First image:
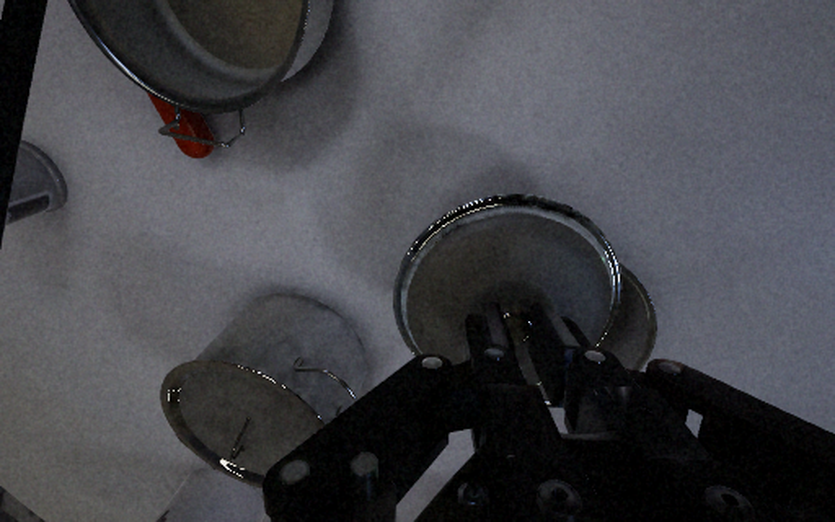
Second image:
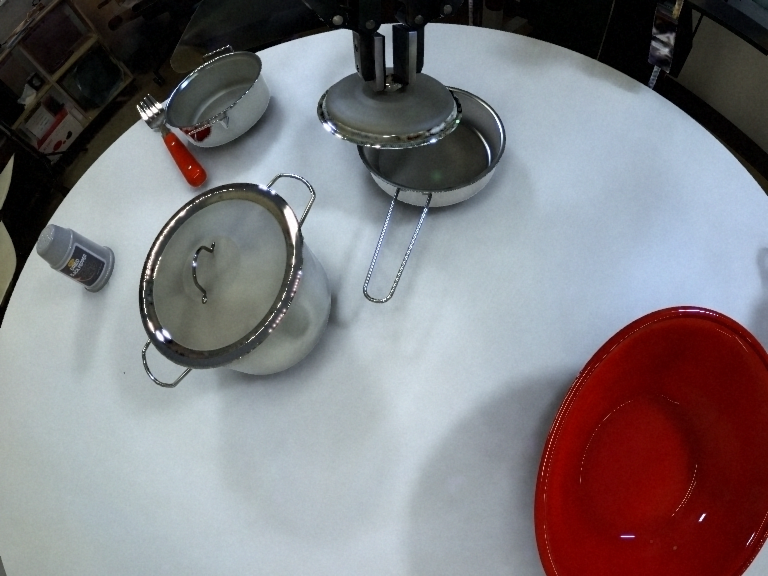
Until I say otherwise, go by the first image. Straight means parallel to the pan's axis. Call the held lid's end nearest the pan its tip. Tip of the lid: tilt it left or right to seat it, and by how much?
Right by 12°

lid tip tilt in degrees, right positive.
-12

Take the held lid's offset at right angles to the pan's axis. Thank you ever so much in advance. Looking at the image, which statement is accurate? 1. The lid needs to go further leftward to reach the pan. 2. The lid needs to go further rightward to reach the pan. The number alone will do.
2

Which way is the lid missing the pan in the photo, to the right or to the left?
It's missing it to the left.

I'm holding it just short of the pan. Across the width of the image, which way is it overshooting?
To the left.

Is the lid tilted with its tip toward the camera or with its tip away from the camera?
It's tilted 5° with its tip away from the camera.

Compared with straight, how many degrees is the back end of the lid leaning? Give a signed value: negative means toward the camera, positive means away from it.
-5°

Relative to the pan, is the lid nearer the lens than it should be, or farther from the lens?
Nearer

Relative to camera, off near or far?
Near
